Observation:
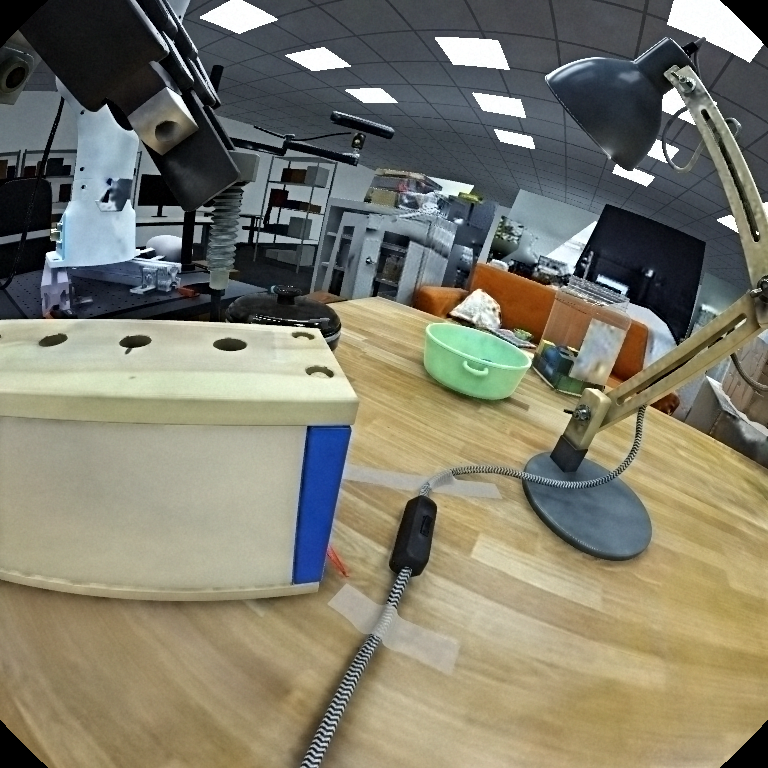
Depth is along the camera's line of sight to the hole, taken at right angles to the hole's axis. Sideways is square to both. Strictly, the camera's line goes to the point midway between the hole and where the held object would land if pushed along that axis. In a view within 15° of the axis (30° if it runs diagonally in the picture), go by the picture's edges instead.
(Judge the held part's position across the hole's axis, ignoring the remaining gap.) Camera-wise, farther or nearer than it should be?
Farther
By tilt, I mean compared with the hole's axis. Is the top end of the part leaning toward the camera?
Yes
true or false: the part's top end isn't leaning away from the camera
true
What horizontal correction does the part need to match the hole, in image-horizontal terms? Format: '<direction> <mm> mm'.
right 6.1 mm
